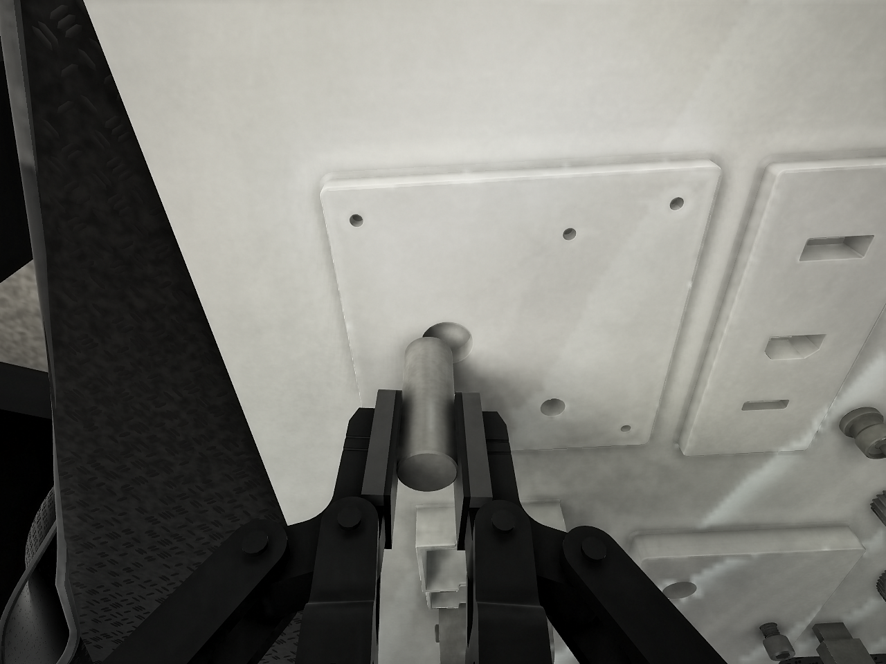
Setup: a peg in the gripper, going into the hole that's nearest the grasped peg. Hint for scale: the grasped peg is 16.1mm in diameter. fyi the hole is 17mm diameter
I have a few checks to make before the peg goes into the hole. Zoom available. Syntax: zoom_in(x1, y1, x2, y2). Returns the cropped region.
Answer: zoom_in(310, 250, 530, 470)
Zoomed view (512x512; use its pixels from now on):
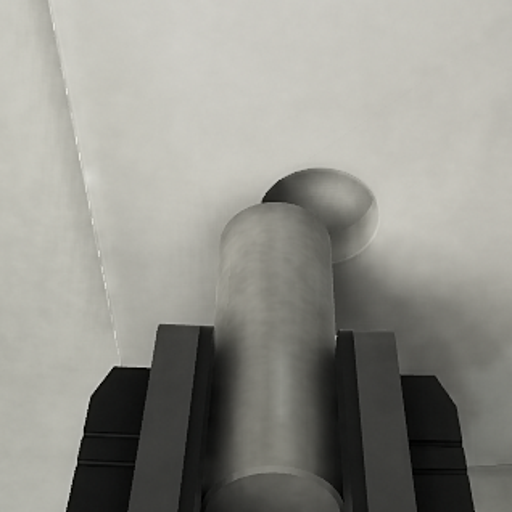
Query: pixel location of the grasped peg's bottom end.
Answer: (275, 244)
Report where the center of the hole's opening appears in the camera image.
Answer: (318, 218)
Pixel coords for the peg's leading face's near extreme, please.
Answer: (274, 199)
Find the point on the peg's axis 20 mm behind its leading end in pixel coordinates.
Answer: (274, 338)
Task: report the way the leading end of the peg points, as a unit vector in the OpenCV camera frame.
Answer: [-0.02, -0.58, 0.82]
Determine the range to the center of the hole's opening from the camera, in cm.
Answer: 17.0 cm
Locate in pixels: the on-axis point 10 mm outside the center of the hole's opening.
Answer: (320, 262)
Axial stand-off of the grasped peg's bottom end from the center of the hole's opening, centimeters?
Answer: 0.09 cm
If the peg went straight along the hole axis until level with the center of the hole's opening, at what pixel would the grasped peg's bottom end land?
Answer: (275, 241)
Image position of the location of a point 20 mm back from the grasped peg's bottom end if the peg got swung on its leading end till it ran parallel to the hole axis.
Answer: (274, 338)
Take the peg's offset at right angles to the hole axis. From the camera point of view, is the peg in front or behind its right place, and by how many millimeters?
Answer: Behind, 4.0 mm
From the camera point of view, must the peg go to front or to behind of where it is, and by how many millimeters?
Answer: To front, 4.0 mm
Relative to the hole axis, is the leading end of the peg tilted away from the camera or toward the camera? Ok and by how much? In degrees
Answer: 0 deg
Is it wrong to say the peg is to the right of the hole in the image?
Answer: Yes
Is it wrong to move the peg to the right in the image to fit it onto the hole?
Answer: No
